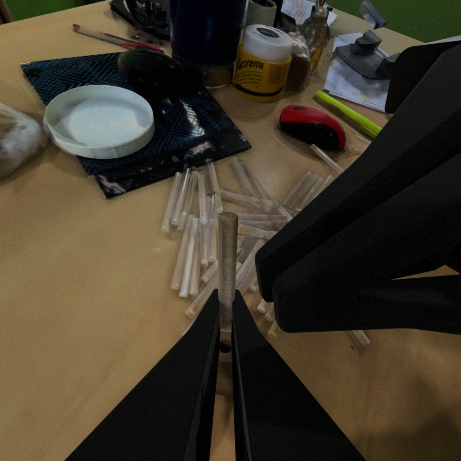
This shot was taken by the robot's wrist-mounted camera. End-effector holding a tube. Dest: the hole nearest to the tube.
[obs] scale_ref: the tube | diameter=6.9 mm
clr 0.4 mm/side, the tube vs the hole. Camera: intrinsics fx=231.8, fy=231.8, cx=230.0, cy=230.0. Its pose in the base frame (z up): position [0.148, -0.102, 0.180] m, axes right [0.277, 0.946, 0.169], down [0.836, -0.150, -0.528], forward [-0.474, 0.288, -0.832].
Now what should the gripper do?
Tilt the tube's rear end 4° closer to the camera, pivoting on its leading end. Shift the tube 6 mm farther from the camera. Then push it straight in.
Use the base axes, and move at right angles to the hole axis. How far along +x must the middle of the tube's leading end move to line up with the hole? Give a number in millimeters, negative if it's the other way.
-5
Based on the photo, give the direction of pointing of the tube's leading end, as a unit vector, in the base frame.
[0.49, -0.01, -0.87]
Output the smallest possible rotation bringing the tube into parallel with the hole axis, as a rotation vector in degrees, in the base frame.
[0, 4, 0]
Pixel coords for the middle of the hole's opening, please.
[225, 346]
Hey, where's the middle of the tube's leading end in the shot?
[226, 325]
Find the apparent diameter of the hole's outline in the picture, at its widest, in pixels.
14 px
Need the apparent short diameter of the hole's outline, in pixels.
14 px
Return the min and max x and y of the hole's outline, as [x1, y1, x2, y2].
[218, 339, 232, 353]
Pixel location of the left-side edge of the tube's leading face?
[218, 324]
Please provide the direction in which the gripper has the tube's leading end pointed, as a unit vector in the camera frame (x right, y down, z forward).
[-0.02, 0.87, 0.49]
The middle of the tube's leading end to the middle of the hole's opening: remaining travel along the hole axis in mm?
26 mm
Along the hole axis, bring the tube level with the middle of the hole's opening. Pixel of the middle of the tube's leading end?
[225, 357]
